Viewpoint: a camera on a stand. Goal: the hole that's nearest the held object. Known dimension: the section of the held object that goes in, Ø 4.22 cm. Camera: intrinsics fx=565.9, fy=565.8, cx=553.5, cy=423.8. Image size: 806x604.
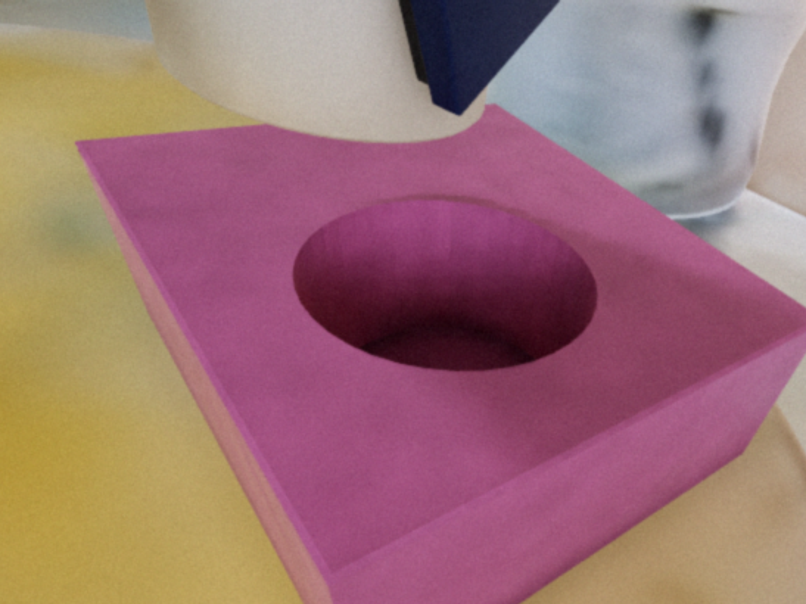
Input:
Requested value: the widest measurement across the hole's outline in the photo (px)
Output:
306

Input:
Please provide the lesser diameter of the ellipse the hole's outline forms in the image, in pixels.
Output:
168

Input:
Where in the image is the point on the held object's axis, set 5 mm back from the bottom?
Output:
(334, 37)

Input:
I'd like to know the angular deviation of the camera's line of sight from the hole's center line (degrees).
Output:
58

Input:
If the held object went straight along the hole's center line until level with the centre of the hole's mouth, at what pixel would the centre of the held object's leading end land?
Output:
(349, 213)

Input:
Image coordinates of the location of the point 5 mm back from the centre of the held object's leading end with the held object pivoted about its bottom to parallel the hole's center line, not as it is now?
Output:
(331, 36)

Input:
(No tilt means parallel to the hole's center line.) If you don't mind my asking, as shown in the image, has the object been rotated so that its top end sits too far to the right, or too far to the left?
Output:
Its top end sits 4° too far to the right.

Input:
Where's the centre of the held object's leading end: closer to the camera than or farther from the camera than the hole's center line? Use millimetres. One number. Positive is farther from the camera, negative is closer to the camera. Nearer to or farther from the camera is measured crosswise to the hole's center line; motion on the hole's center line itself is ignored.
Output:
16.3

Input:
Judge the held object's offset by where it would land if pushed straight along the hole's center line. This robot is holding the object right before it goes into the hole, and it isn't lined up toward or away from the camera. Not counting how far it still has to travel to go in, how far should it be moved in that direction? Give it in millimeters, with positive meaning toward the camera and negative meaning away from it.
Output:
+16.3 mm

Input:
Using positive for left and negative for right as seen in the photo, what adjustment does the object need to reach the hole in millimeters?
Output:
-15.9 mm

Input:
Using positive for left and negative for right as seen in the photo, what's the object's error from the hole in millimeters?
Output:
+15.9 mm

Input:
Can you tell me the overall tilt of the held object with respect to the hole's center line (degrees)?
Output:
4
